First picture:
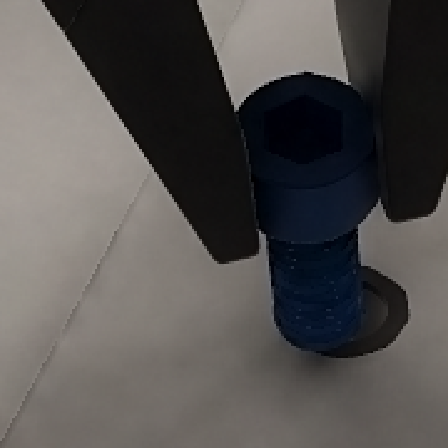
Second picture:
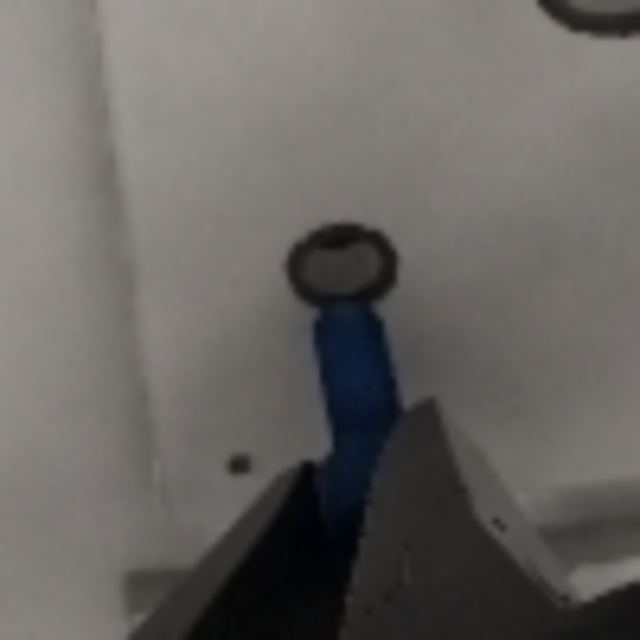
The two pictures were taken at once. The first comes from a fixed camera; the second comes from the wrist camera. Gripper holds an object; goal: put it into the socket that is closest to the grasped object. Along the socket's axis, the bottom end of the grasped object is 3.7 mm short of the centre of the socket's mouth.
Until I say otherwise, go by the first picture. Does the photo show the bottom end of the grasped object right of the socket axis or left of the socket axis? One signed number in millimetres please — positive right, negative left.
-1.9

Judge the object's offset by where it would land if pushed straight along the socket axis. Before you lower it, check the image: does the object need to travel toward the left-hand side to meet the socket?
No

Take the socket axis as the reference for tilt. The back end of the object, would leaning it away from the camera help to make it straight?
Yes

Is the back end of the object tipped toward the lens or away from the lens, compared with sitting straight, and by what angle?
Toward the lens, 12°

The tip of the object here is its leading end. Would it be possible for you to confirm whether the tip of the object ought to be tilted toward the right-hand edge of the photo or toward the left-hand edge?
It ought to be tilted toward the left-hand edge.

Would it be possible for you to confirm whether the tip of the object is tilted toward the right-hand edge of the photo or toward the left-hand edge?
It is tilted toward the right-hand edge.

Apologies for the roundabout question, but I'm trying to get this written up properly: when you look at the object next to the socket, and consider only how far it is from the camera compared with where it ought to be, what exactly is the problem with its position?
It's too close to the camera

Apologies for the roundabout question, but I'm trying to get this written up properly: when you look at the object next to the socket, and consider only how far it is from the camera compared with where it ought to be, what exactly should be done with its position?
Move it farther from the camera
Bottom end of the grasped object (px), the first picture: x=320, y=318
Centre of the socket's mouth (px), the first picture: x=340, y=309
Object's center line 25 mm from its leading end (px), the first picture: x=306, y=155
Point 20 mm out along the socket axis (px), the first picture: x=336, y=148
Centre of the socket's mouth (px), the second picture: x=342, y=268
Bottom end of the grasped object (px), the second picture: x=347, y=325
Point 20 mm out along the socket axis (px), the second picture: x=362, y=377
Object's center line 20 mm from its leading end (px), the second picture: x=376, y=463
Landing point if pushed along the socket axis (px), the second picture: x=343, y=305
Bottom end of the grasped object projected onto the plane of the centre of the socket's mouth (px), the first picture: x=321, y=347

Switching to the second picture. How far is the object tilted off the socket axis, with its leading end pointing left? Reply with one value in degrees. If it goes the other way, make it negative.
1
